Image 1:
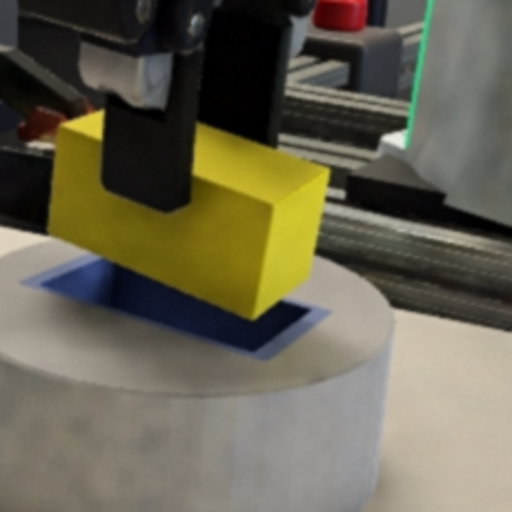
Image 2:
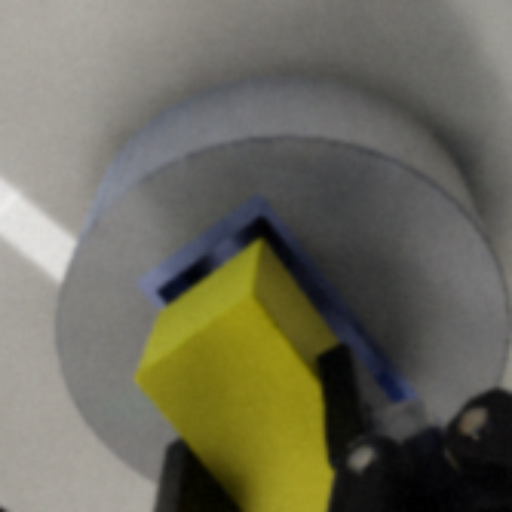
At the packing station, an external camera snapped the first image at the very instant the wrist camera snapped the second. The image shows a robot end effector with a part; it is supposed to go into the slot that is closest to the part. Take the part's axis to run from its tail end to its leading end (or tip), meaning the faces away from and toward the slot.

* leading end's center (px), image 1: (180, 257)
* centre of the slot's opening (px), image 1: (177, 297)
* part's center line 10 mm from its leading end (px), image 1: (184, 220)
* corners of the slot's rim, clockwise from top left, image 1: (36, 284), (115, 252), (319, 311), (251, 352)
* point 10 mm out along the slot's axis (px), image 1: (179, 259)
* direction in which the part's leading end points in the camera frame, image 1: [-0.12, 0.90, 0.43]
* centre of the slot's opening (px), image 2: (285, 346)
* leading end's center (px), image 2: (285, 373)
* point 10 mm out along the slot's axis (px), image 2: (285, 372)
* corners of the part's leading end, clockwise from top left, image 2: (152, 305), (264, 236), (411, 439), (305, 498)
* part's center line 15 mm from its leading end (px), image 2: (284, 410)
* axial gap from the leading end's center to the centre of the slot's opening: 10 mm
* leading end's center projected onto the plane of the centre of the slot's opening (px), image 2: (284, 346)
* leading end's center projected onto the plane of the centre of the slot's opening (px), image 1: (178, 297)

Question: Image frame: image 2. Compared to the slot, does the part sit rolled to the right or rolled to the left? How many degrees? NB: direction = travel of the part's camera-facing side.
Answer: 0 degrees

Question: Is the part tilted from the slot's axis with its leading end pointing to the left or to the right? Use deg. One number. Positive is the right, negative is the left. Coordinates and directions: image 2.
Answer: +1

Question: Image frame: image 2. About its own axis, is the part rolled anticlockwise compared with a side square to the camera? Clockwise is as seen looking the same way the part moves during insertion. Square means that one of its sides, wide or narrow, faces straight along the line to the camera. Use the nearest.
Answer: yes

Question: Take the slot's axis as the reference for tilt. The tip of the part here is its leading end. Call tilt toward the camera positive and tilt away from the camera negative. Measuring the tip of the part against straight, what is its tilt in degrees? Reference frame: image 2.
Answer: -7°

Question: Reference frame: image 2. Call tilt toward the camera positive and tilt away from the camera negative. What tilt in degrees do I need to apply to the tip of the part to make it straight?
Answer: +7°

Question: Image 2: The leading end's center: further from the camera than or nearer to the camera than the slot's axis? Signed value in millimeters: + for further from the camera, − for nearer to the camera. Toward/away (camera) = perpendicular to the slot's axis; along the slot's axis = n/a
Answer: 0
